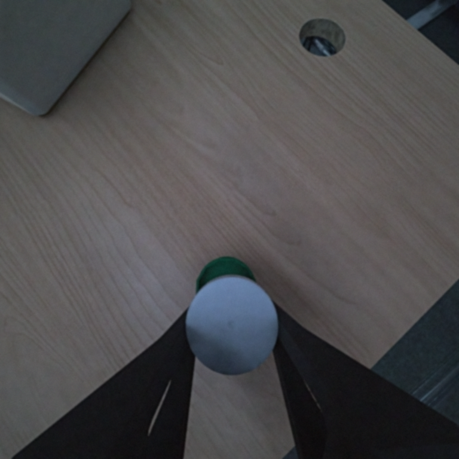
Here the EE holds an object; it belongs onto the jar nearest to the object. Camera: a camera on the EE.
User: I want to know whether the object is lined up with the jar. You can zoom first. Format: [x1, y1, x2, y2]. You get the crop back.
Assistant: [150, 200, 320, 370]
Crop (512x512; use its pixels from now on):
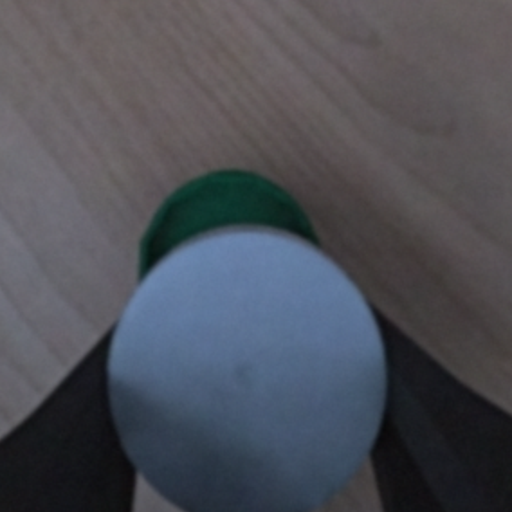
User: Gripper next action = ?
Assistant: Move the object 3 mm left and 12 mm up in the image. Then guide it straight on.
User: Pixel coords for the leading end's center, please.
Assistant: (246, 356)
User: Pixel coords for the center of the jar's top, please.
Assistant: (229, 267)
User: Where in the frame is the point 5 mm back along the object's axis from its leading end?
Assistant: (246, 366)
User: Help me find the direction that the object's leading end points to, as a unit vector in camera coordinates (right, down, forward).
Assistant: [0.00, 0.16, 0.99]
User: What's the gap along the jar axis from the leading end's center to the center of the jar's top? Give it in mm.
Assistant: Unclear from nearly end-on: roughly 9 to 22 mm. A side view would settle it.
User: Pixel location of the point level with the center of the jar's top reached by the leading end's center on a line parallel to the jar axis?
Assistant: (245, 333)
